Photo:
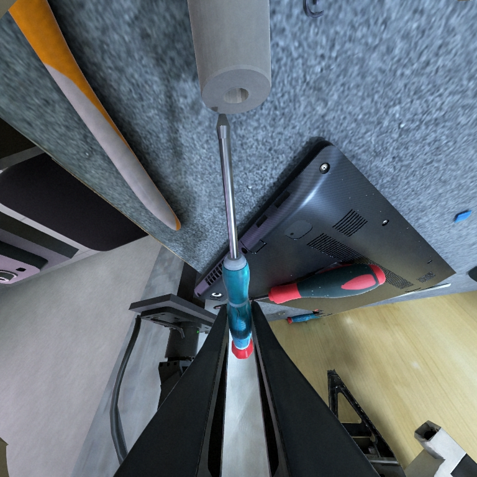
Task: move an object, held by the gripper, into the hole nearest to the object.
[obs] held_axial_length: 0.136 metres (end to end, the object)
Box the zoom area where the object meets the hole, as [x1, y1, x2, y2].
[130, 60, 320, 250]
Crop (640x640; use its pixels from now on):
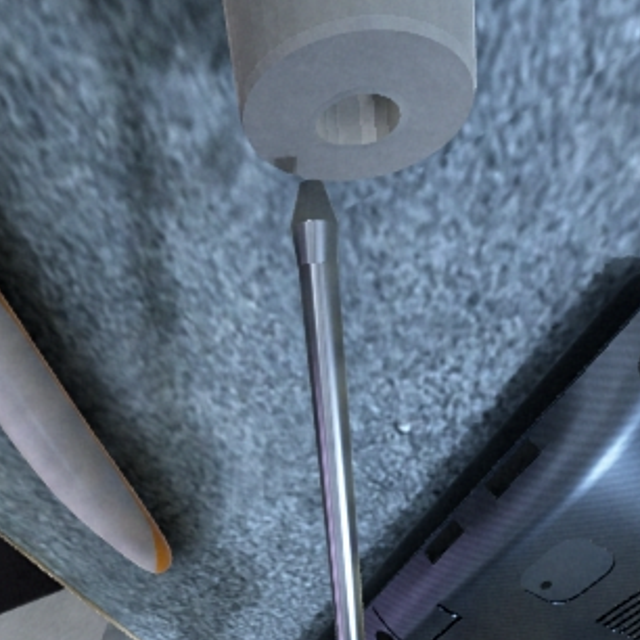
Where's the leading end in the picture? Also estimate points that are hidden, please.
(310, 181)
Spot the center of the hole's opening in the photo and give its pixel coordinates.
(358, 121)
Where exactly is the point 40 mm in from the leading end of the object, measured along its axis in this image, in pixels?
(351, 589)
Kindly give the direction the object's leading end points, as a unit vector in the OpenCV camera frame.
[-0.07, -0.87, -0.49]
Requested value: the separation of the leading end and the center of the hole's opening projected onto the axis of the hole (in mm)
2.9 mm
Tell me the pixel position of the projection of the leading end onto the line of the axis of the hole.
(361, 165)
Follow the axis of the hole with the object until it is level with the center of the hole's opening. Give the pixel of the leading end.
(305, 140)
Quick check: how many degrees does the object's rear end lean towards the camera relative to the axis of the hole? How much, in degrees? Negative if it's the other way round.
-11
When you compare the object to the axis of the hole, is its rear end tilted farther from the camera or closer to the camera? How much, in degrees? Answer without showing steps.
Farther, 11 degrees
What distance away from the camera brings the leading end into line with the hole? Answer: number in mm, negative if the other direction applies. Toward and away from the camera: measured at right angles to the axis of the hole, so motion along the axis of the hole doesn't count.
-1.6
